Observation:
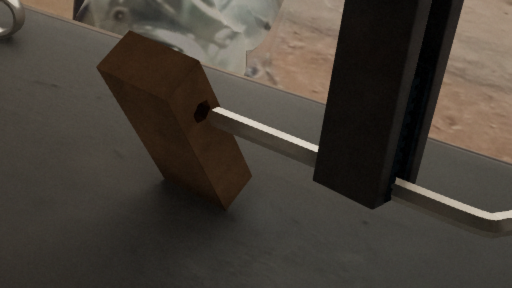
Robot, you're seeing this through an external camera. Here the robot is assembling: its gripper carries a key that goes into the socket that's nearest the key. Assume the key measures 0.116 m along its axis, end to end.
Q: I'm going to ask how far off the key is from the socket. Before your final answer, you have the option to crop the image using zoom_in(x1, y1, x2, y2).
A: zoom_in(170, 30, 290, 150)
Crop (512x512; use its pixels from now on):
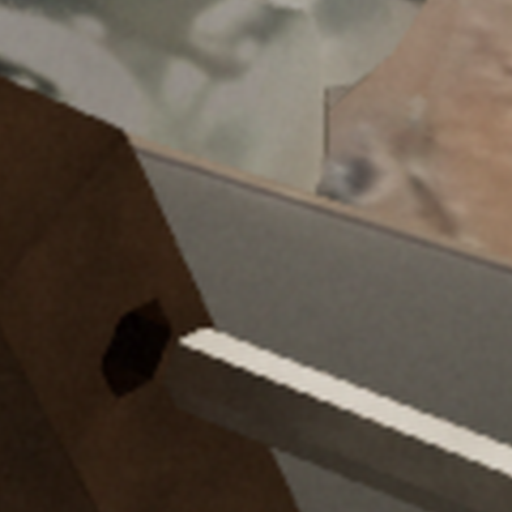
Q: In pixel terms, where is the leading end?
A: (192, 368)
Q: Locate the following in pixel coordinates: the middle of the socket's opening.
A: (136, 348)
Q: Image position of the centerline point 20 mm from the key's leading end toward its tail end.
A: (372, 441)
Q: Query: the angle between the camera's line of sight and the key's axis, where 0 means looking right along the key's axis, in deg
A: 52
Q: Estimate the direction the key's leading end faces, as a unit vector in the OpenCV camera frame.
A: [-0.76, -0.32, 0.57]
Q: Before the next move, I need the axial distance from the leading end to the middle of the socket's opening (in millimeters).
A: 6
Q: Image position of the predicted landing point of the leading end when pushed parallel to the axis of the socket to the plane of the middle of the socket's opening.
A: (140, 343)
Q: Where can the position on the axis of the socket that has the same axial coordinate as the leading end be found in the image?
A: (187, 372)
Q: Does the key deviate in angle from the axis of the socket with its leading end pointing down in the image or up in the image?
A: down
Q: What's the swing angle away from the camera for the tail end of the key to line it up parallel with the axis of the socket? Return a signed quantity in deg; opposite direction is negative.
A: 5
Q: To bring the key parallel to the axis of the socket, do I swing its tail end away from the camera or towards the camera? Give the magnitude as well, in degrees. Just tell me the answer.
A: 5° away
